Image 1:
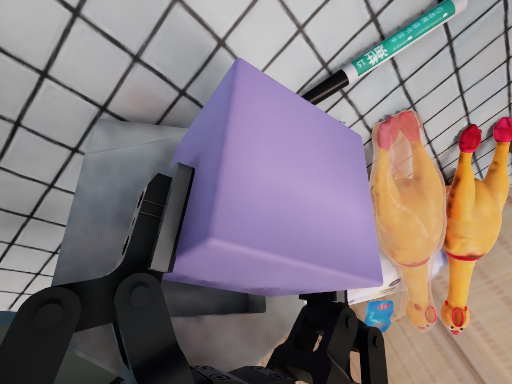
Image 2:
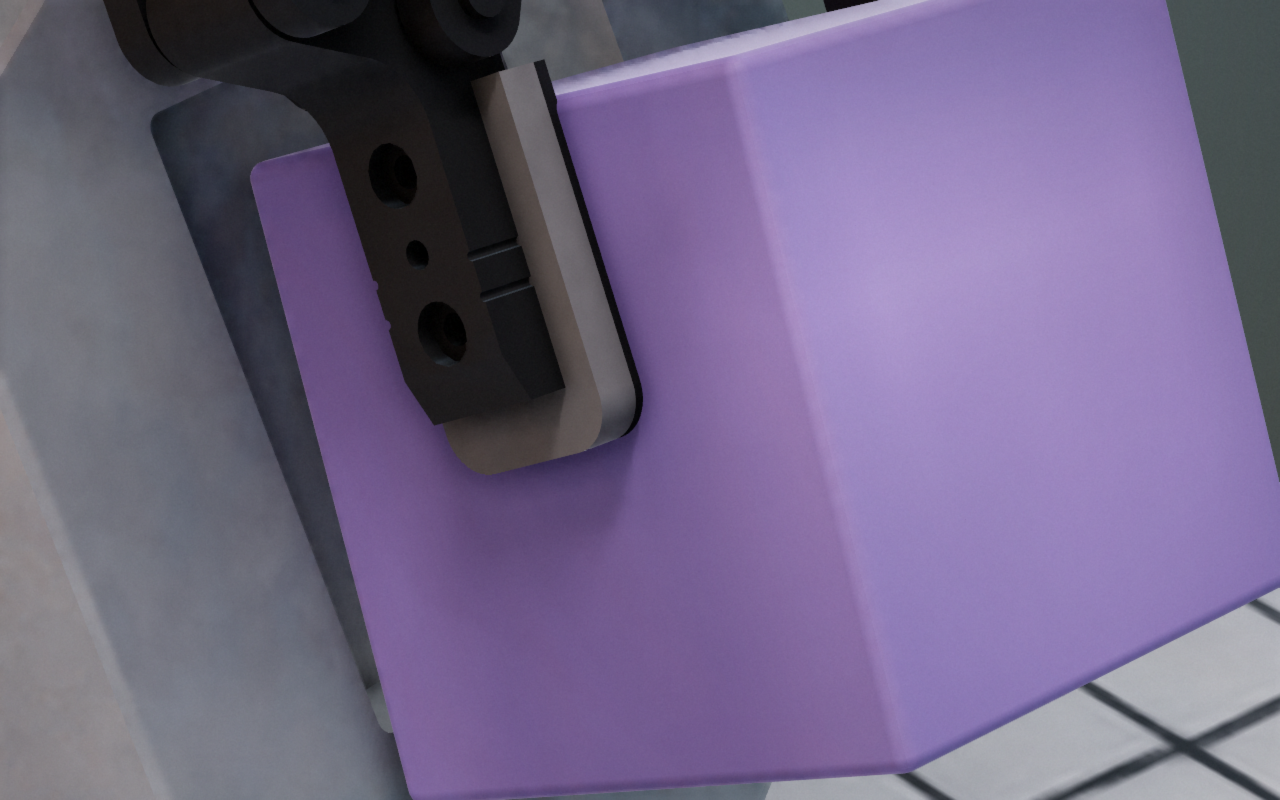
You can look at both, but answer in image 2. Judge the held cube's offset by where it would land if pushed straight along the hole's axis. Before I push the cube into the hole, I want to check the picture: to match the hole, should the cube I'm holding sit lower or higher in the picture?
higher
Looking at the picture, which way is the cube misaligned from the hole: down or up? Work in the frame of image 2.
Down
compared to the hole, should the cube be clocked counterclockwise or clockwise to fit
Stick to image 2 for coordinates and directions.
counterclockwise
